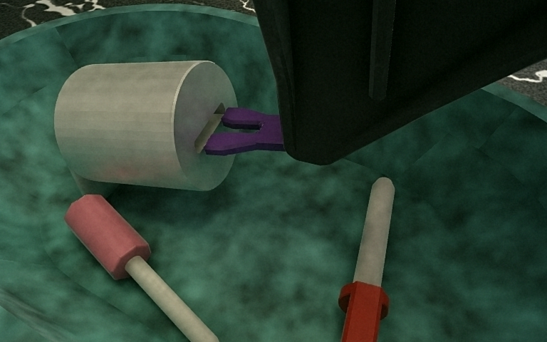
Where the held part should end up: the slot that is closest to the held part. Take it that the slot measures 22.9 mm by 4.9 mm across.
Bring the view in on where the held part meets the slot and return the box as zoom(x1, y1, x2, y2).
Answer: zoom(200, 60, 350, 210)
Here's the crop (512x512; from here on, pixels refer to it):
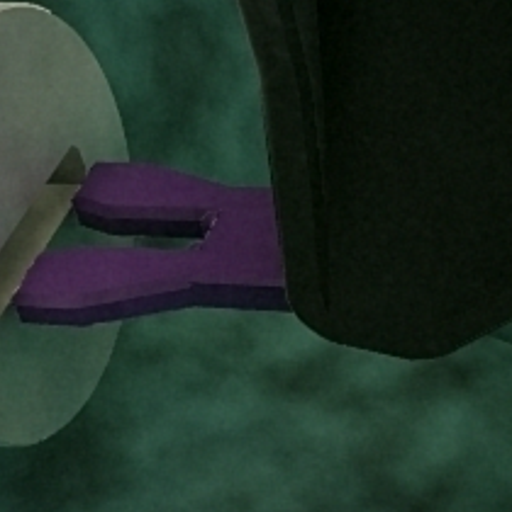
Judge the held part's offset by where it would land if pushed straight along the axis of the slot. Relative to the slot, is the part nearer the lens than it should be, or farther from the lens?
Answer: Farther
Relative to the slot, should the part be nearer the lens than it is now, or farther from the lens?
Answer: Nearer
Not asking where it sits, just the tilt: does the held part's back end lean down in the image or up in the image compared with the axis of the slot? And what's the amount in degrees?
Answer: 0°
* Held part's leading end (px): (55, 239)
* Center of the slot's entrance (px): (36, 228)
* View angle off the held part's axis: 62°
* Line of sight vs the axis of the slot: 60°
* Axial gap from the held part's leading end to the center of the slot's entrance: 0.5 mm
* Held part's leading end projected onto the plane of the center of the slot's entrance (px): (50, 239)
